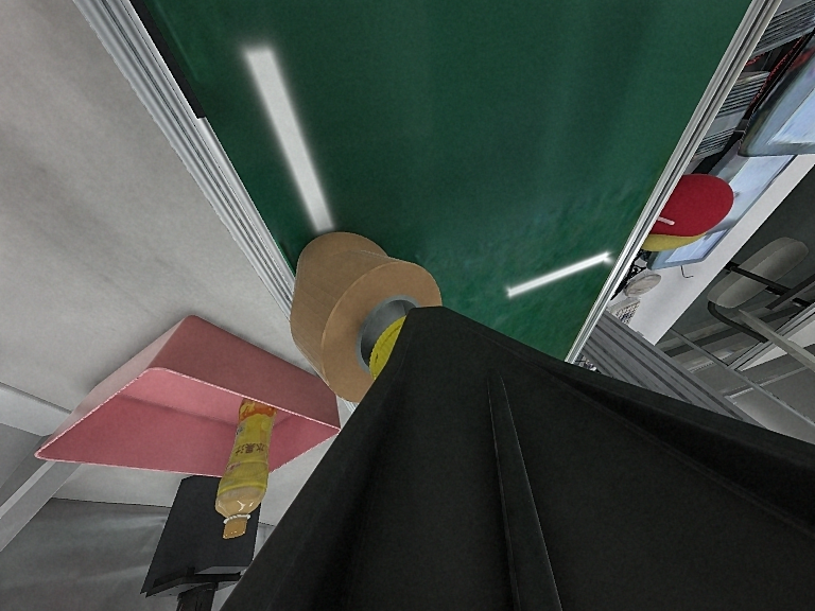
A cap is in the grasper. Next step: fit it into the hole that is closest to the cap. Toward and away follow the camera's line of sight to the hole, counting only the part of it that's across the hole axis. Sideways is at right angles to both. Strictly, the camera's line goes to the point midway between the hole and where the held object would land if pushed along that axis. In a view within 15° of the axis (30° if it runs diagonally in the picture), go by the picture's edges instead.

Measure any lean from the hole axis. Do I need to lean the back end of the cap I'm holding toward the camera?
No.

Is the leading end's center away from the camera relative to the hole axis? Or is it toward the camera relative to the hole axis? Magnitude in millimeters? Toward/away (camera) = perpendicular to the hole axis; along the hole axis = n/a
Toward, 8.0 mm

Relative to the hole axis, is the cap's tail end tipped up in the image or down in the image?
Down
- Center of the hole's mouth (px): x=393, y=336
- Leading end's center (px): x=408, y=351
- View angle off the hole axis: 47 degrees
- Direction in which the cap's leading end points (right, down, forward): [-0.56, -0.37, 0.74]
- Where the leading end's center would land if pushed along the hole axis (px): x=380, y=333
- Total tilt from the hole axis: 8 degrees
